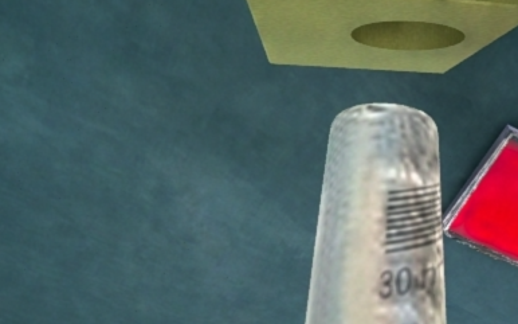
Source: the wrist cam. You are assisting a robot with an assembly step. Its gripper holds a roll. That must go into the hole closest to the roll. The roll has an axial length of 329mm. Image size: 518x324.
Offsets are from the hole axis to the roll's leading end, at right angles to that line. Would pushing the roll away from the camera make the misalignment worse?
Yes
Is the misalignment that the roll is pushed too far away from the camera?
Yes
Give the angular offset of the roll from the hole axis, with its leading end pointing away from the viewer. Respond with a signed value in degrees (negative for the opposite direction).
22.6
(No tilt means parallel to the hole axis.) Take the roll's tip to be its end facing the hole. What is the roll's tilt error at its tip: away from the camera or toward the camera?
The tip is off by 22.6° away from the camera.
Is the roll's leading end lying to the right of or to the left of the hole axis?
Left
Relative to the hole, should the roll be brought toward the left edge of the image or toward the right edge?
It should be brought toward the right edge.
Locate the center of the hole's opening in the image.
(408, 37)
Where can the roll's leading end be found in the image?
(384, 126)
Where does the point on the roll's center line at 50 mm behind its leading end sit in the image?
(377, 288)
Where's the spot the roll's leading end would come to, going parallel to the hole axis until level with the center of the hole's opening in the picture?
(386, 41)
